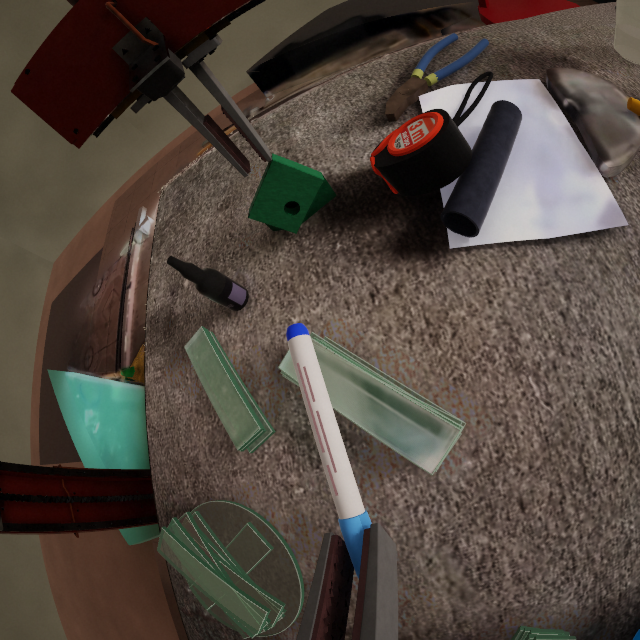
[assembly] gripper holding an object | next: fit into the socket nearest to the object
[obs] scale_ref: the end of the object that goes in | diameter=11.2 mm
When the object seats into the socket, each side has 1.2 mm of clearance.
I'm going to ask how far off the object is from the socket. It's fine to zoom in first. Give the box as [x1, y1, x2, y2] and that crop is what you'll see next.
[160, 170, 440, 450]
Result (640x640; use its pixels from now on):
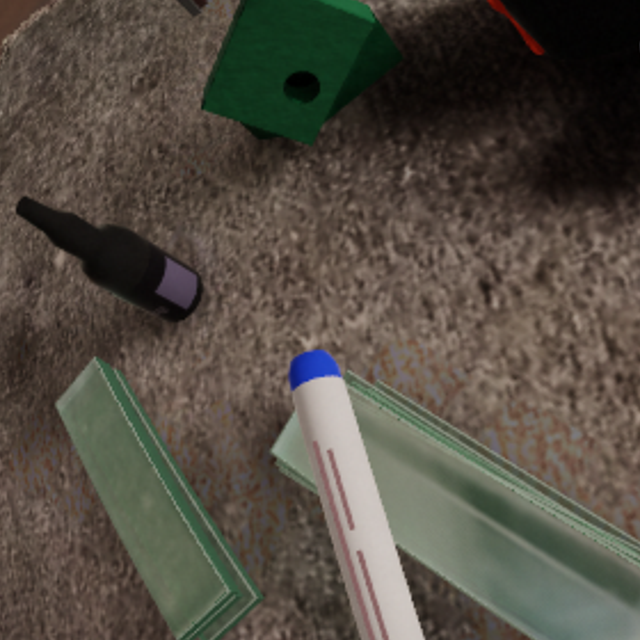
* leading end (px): x=307, y=352
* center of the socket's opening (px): x=301, y=87
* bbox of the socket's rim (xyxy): [283, 71, 320, 104]
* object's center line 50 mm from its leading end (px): x=374, y=578
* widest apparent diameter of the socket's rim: 37 px
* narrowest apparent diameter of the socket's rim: 32 px
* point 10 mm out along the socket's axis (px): x=303, y=99
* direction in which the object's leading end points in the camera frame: [-0.28, -0.86, 0.42]
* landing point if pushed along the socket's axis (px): x=283, y=81
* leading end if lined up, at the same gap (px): x=338, y=360

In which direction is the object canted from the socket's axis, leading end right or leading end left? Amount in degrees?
left, 8.8 deg

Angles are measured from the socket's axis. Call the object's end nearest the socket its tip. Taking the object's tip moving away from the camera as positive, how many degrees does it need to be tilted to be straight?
19.6°

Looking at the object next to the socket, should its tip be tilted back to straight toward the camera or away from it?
Its tip should be tilted back away from the camera.

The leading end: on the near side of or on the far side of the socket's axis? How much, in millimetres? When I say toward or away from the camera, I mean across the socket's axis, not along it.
near side, 3.5 mm
